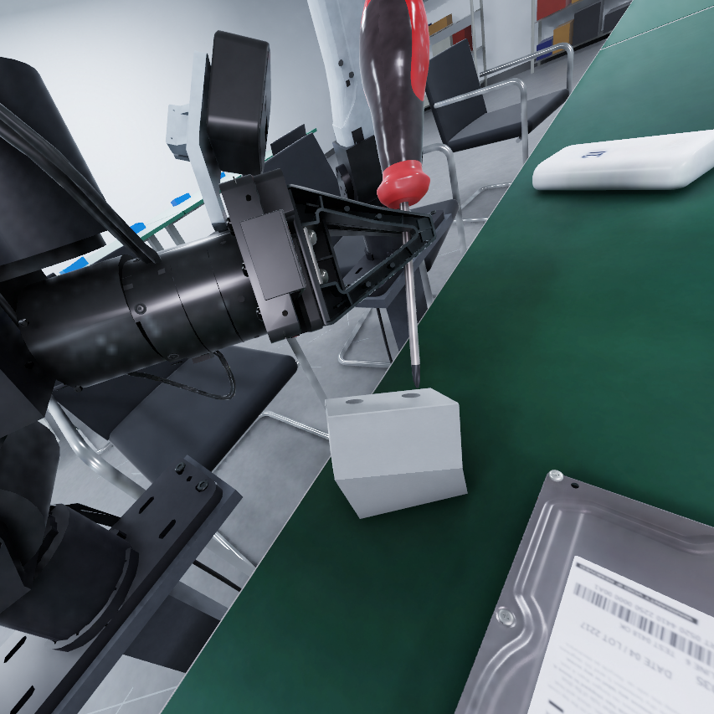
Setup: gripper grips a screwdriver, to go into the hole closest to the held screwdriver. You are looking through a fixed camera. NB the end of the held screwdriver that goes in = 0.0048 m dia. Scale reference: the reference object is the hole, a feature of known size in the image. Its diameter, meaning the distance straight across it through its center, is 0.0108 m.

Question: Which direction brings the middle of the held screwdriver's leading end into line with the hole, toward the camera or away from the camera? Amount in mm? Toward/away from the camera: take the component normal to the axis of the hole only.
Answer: Can't tell exactly from this view: probably between 3.0 mm toward and 8.0 mm away. A closer look or another angle would help.
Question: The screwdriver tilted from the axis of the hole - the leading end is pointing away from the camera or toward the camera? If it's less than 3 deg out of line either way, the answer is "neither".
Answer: neither
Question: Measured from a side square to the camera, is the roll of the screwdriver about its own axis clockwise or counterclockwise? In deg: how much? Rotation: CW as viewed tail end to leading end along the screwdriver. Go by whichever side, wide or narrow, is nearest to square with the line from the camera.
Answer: Hard to tell from this view: probably between 1 deg counterclockwise and 55 deg counterclockwise. A closer look or another angle would help.
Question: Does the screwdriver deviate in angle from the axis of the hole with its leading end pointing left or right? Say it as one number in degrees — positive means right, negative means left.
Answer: -1
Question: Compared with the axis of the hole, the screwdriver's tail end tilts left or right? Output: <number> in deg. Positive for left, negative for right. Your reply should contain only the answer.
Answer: -1
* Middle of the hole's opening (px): [410, 395]
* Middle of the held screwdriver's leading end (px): [417, 387]
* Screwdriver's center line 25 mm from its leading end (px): [414, 345]
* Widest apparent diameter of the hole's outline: 19 px
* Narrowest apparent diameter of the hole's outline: 4 px
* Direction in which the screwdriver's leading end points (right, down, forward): [0.10, 0.99, 0.12]
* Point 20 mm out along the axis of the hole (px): [408, 361]
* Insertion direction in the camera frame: [0.12, 0.98, 0.13]
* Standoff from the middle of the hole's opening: 4.4 mm
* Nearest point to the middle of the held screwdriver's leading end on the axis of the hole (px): [410, 388]
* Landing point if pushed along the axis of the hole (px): [417, 395]
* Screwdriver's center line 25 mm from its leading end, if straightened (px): [414, 345]
